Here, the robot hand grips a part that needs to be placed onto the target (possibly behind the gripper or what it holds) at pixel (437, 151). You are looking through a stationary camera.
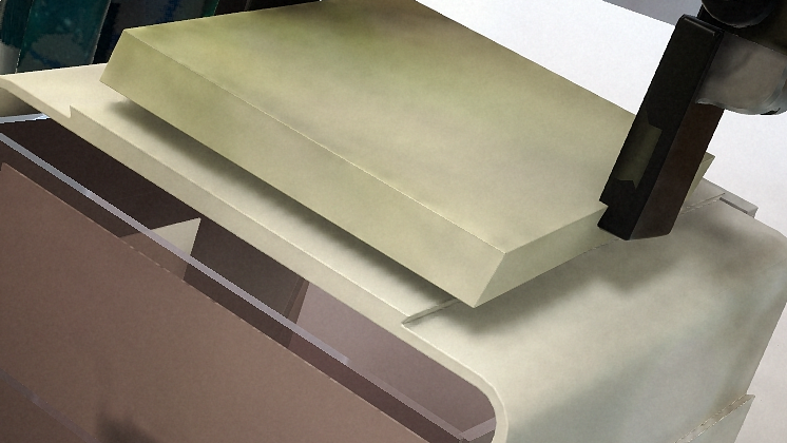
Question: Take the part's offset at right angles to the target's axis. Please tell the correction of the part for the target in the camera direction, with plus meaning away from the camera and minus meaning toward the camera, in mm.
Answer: +12.4 mm
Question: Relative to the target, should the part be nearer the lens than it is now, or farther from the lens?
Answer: Farther
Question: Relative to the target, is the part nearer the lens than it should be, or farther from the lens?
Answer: Nearer
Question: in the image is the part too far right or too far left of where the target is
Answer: too far left
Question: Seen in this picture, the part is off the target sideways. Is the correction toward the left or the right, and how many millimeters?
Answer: Toward the right, 4.2 mm
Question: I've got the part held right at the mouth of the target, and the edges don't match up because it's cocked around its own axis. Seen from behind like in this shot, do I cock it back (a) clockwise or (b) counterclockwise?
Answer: a
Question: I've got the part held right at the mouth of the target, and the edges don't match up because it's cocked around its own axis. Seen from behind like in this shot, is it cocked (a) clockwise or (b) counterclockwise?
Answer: b
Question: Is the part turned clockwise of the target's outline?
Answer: No.
